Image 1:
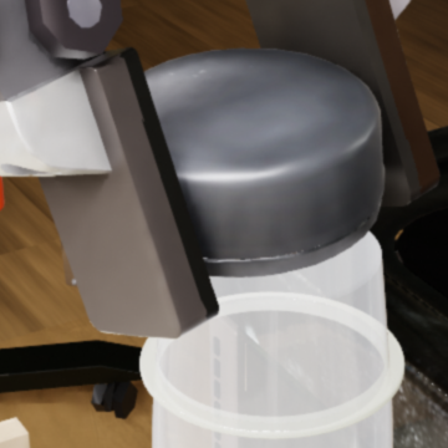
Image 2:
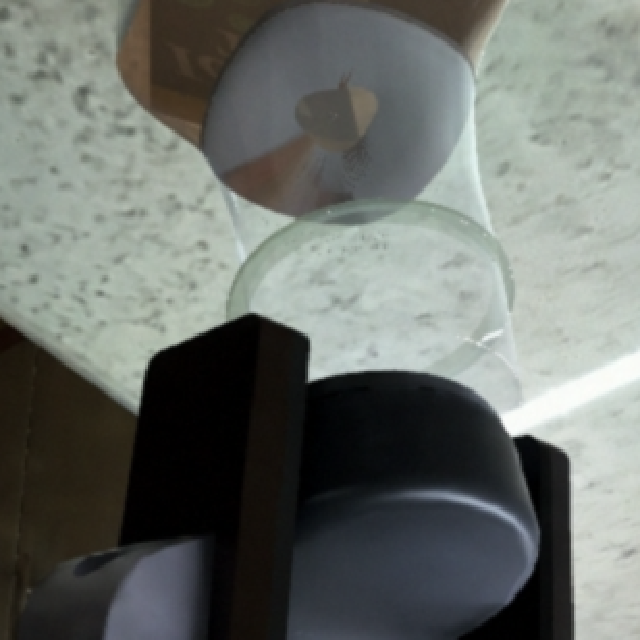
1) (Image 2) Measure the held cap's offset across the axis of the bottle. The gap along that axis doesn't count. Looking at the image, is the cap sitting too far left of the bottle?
Yes
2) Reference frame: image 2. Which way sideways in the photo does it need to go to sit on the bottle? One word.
right
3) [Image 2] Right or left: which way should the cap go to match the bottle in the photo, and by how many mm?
Right, 7.3 mm
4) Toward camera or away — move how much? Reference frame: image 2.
3.7 mm toward the camera.
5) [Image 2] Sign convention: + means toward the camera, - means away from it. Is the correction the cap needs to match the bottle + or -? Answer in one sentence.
The correction is +.
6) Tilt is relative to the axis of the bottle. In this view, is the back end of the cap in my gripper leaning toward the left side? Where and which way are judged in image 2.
No
